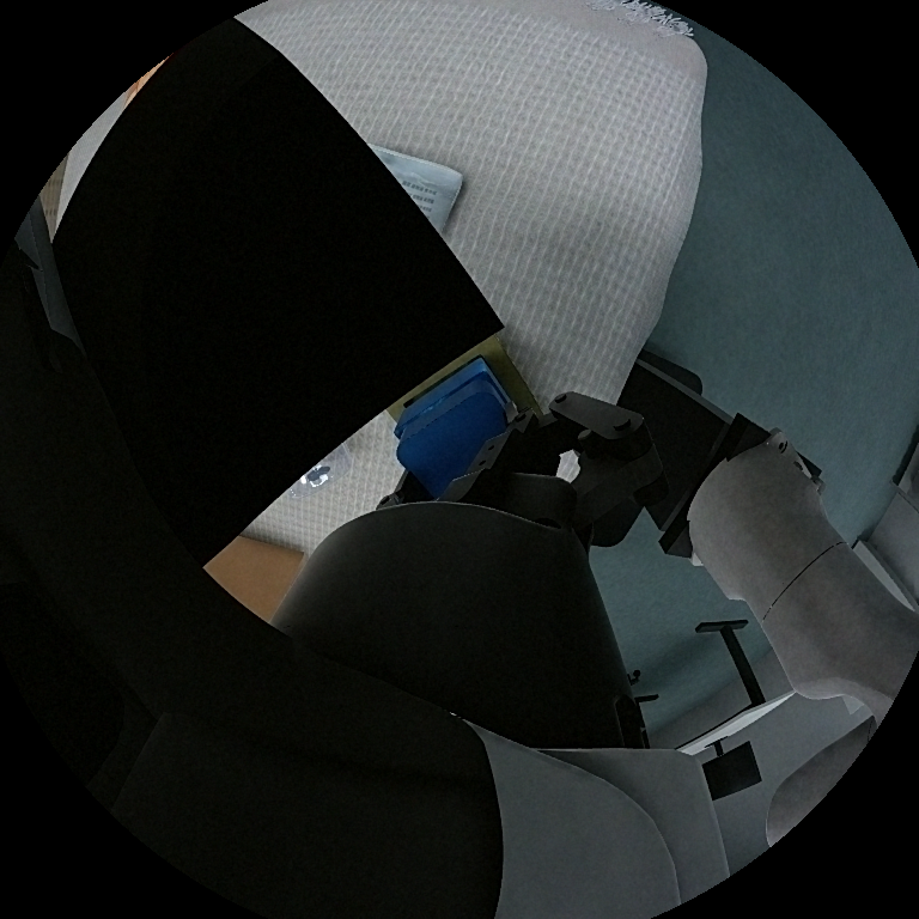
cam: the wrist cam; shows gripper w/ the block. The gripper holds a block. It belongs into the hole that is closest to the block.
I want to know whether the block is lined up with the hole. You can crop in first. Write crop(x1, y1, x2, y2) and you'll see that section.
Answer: crop(320, 300, 530, 510)
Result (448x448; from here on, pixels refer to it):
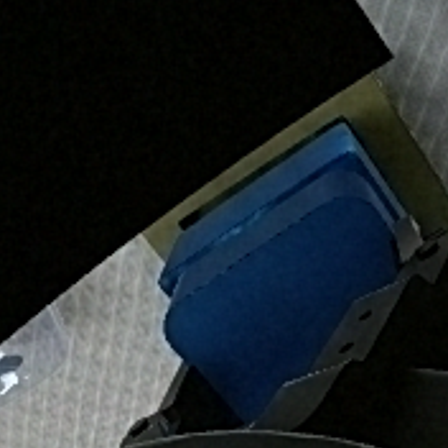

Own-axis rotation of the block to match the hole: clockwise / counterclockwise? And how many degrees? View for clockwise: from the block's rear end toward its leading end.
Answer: clockwise, 1°

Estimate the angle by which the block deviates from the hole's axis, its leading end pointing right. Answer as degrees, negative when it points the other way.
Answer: -2

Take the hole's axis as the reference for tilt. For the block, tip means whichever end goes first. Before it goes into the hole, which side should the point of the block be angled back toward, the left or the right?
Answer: It should be angled back toward the right.

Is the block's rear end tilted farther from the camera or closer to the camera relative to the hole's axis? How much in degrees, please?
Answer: closer, 1°
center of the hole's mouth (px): [313, 248]
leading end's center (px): [315, 260]
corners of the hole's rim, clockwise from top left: [176, 222], [343, 113], [446, 275], [287, 365]
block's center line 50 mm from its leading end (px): [320, 333]
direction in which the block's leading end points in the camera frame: [0.00, -0.47, 0.88]
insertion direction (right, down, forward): [0.03, -0.49, 0.87]
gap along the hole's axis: 11.0 mm
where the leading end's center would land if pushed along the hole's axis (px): [316, 247]
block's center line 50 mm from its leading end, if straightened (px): [314, 337]
